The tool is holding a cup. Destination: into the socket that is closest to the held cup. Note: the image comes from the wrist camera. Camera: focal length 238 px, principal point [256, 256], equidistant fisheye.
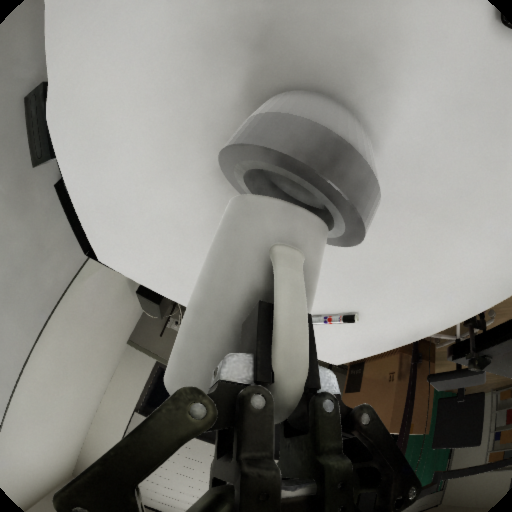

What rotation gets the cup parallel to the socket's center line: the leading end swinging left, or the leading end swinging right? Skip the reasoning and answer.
Right
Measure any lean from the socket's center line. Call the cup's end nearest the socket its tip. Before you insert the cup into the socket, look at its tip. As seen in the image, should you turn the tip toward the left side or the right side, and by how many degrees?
The right side, 13.9 degrees
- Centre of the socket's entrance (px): [287, 203]
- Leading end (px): [278, 217]
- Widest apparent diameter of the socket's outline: 104 px
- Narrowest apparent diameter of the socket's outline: 37 px
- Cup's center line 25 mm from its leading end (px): [267, 252]
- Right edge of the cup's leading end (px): [325, 233]
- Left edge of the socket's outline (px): [243, 177]
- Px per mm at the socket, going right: 1.4
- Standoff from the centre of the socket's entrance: 13.3 mm
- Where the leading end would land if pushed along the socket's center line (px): [288, 201]
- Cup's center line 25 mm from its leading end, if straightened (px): [259, 248]
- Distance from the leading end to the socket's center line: 3.1 mm
